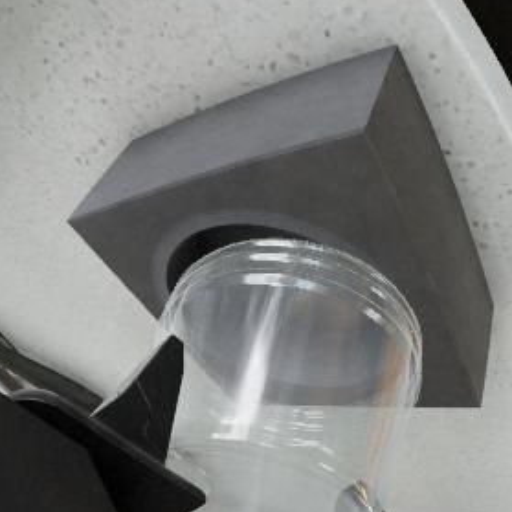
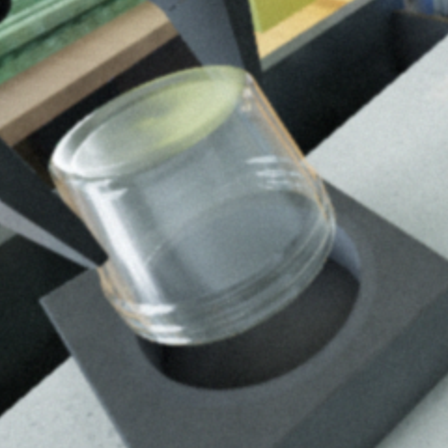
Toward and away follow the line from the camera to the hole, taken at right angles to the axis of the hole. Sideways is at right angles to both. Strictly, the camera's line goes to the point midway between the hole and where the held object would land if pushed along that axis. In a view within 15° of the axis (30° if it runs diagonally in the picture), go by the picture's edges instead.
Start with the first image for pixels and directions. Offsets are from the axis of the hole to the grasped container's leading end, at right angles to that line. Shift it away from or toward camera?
Away

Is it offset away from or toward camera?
Toward

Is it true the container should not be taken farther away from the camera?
No

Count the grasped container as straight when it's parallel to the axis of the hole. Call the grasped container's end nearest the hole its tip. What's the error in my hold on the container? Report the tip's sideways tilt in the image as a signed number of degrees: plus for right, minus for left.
-5°

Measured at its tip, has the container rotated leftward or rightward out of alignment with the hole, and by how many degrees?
Leftward, 5°

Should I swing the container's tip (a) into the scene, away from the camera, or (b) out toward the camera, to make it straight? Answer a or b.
b

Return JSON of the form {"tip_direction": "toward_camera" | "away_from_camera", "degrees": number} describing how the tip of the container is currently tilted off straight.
{"tip_direction": "away_from_camera", "degrees": 9}

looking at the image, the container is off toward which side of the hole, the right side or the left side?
the right side

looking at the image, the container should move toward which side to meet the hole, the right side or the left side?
the left side

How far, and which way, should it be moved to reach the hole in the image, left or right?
7.2 mm left
